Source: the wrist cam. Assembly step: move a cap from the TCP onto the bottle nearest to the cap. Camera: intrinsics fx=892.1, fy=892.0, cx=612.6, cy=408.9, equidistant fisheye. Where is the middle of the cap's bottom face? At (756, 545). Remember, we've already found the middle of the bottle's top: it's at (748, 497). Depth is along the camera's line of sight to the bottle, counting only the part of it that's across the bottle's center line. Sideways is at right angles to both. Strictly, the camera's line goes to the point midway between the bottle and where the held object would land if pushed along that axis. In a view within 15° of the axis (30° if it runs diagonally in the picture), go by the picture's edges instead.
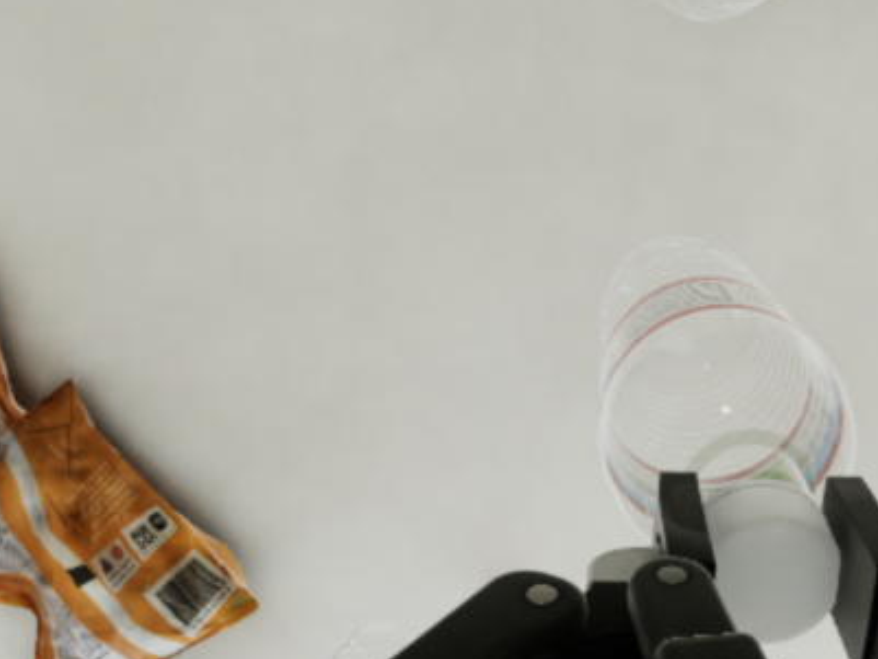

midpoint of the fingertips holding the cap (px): (755, 518)
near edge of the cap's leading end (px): (733, 482)
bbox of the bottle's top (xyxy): [679, 433, 815, 559]
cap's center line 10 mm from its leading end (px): (764, 571)
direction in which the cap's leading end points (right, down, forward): [-0.01, -0.33, 0.95]
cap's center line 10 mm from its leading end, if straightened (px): (764, 571)
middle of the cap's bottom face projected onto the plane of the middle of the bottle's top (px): (739, 499)
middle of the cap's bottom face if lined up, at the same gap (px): (765, 543)
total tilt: 1°
